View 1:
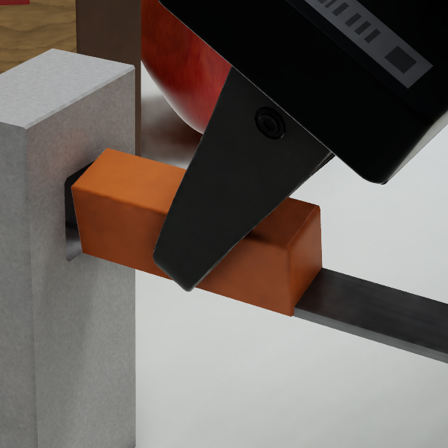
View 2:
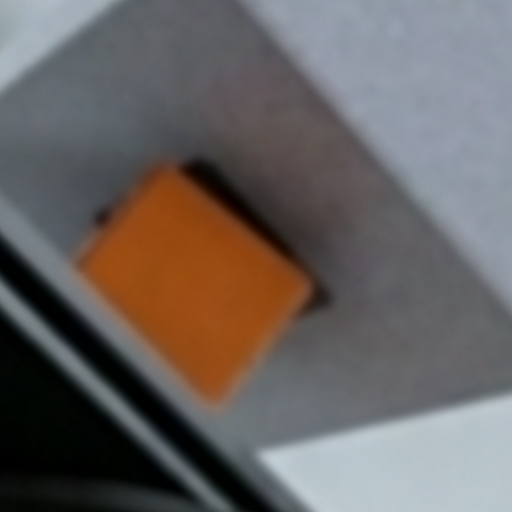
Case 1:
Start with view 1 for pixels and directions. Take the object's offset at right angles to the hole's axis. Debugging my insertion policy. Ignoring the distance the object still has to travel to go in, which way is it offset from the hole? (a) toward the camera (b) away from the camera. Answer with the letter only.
a

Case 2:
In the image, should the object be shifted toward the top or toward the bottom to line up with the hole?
Toward the bottom

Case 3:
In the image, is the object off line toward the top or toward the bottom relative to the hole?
Toward the top

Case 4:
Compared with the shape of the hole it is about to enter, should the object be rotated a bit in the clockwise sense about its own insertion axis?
Yes
